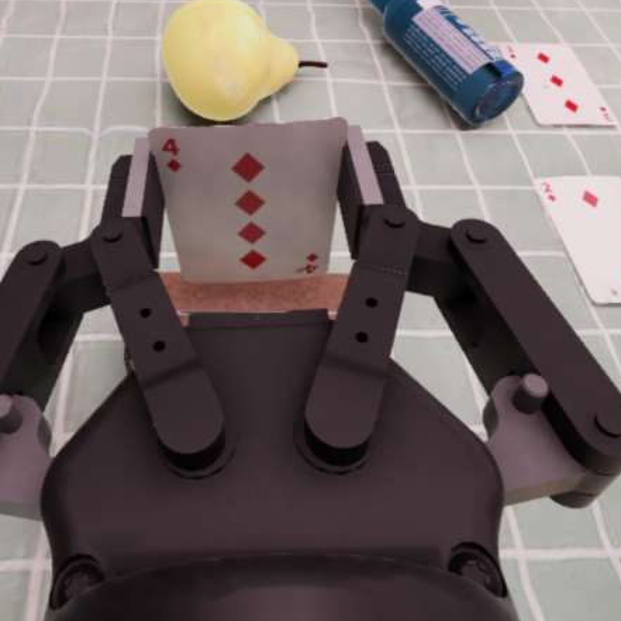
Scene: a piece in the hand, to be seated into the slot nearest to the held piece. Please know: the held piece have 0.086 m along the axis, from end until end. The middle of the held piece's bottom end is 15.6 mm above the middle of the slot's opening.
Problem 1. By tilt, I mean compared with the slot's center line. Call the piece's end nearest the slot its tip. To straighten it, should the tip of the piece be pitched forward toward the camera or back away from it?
The tip should be pitched forward toward the camera.

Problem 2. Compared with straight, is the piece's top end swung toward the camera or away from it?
The top end is swung toward the camera.

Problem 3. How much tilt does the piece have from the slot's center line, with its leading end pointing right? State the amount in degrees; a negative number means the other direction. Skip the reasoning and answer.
6

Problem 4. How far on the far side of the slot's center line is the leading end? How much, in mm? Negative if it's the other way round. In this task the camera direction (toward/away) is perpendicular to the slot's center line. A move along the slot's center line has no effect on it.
7.2

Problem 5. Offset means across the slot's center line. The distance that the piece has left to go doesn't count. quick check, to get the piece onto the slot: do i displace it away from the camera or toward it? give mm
toward the camera, 7.2 mm
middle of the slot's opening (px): (252, 315)
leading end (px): (255, 279)
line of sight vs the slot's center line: 28°
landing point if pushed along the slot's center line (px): (251, 299)
